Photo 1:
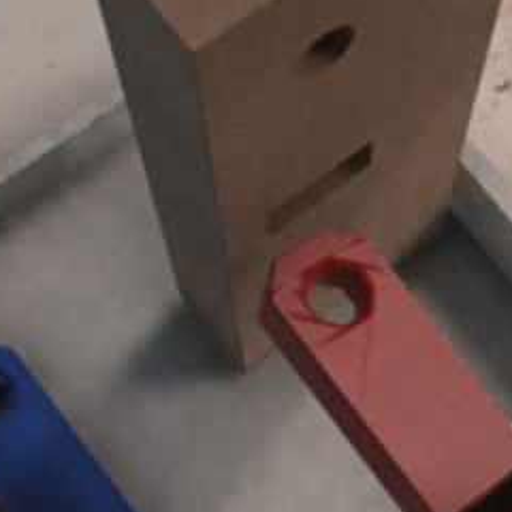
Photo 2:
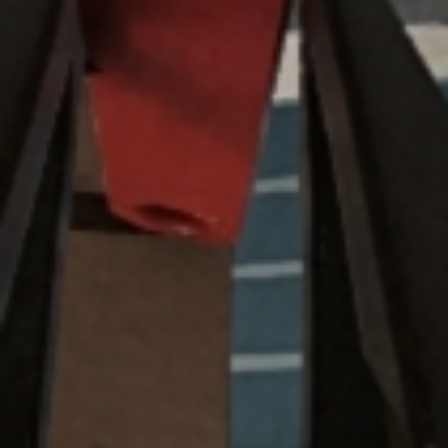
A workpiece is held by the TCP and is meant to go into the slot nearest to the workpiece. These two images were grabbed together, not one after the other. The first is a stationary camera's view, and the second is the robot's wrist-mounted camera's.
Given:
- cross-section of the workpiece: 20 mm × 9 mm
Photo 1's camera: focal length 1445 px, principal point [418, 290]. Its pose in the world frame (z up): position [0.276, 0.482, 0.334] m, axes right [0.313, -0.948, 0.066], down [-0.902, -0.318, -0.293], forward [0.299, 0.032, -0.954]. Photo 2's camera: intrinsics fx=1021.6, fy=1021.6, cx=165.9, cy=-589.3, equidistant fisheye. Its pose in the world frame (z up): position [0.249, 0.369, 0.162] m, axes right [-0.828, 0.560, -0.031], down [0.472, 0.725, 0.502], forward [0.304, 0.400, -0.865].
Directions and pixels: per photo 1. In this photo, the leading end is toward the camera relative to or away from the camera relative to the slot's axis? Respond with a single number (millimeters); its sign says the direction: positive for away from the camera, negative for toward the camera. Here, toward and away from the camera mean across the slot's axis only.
-5.0
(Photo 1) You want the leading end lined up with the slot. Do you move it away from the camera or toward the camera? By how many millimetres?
Away, 5.0 mm
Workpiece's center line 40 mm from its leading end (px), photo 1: [449, 456]
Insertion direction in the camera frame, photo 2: [0.02, 0.87, 0.50]
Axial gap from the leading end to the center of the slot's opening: 7.1 mm
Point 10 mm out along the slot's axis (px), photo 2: [111, 188]
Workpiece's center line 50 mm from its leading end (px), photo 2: [184, 95]
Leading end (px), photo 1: [293, 255]
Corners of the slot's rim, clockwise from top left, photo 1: [265, 216], [373, 139], [370, 164], [267, 238]
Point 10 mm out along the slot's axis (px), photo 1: [358, 235]
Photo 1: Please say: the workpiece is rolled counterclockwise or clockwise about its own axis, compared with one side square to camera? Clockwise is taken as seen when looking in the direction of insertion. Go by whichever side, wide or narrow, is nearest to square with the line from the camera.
Clockwise
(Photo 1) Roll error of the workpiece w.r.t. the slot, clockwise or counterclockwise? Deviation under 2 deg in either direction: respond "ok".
Clockwise
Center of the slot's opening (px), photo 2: [115, 204]
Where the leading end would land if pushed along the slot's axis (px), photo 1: [266, 221]
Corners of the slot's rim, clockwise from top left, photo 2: [52, 172], [183, 178], [181, 236], [46, 228]
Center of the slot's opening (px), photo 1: [320, 189]
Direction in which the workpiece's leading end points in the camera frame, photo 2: [0.00, 0.88, 0.47]
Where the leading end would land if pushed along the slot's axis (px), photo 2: [181, 221]
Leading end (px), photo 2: [181, 211]
